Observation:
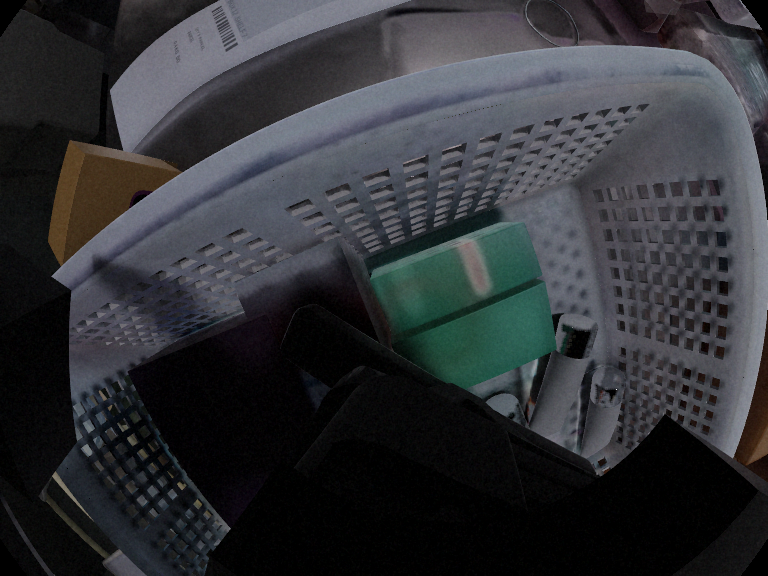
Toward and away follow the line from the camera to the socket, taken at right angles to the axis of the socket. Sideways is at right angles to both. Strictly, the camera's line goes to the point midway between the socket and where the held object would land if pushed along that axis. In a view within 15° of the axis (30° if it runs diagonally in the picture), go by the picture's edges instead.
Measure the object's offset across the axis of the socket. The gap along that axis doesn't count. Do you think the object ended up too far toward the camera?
No
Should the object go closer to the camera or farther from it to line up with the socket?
Closer
